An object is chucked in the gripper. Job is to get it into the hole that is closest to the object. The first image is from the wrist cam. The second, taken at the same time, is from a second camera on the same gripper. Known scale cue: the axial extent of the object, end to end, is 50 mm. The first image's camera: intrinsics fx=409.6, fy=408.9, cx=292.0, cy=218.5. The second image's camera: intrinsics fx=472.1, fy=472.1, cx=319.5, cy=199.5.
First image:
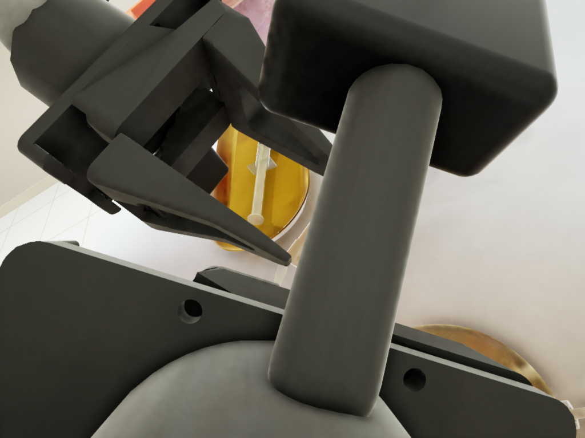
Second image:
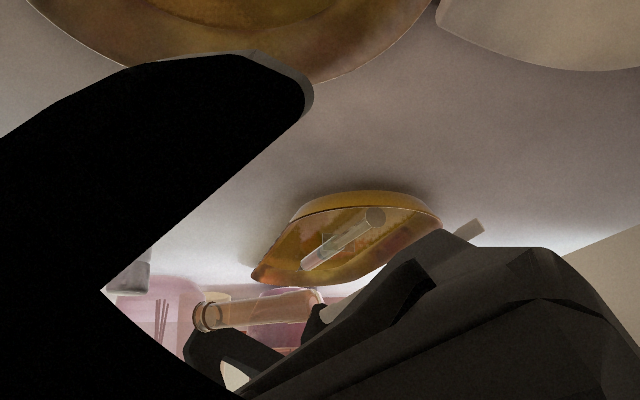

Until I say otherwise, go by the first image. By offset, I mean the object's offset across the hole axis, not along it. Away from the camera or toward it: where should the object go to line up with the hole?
Away from it

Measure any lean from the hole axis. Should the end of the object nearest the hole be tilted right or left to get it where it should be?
right

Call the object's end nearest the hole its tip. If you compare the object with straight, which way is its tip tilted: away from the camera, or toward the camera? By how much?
Toward the camera, 10 degrees

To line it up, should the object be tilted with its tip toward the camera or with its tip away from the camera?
Tilt it 10° with its tip away from the camera.
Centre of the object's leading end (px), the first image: [283, 265]
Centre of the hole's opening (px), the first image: [292, 262]
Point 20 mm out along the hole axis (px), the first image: [265, 303]
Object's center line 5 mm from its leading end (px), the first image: [279, 277]
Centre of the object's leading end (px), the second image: [323, 317]
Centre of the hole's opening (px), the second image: [313, 304]
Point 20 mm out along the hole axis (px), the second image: [376, 293]
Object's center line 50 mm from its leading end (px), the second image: [480, 224]
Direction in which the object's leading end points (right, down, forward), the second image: [-0.74, 0.54, 0.40]
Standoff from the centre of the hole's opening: 3 mm
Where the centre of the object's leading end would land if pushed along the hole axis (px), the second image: [313, 319]
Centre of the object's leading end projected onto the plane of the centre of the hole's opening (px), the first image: [287, 258]

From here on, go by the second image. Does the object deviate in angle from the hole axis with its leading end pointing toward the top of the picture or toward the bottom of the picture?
Down

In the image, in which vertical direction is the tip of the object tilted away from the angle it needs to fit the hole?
Down
